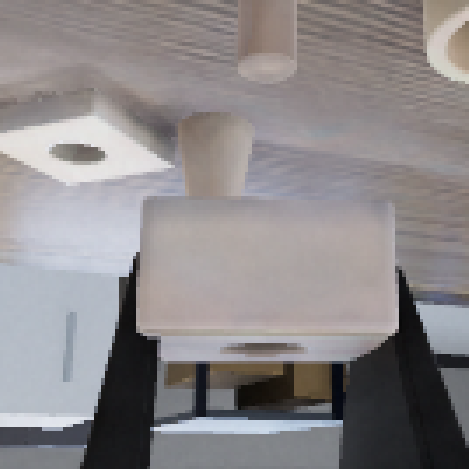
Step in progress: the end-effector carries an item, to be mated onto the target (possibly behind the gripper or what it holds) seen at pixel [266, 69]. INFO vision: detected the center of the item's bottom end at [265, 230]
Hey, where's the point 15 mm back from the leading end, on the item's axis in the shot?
[265, 342]

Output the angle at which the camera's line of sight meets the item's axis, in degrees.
74°

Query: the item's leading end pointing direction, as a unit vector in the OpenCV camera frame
[-0.01, -0.96, 0.29]

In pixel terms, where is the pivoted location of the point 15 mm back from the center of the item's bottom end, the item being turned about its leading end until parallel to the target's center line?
[264, 342]

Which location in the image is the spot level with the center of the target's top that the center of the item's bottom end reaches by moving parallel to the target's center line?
[266, 68]

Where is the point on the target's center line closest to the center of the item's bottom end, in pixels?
[266, 231]

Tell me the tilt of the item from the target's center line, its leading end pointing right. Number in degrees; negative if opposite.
0

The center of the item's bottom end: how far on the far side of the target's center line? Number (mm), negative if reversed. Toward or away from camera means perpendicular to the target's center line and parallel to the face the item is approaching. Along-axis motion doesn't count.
-0.4

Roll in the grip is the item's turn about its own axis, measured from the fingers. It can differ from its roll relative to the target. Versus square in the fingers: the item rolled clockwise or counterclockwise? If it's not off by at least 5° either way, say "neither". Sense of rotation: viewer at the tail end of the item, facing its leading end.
counterclockwise

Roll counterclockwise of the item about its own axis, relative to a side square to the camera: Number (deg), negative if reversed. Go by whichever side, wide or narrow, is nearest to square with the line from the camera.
-2
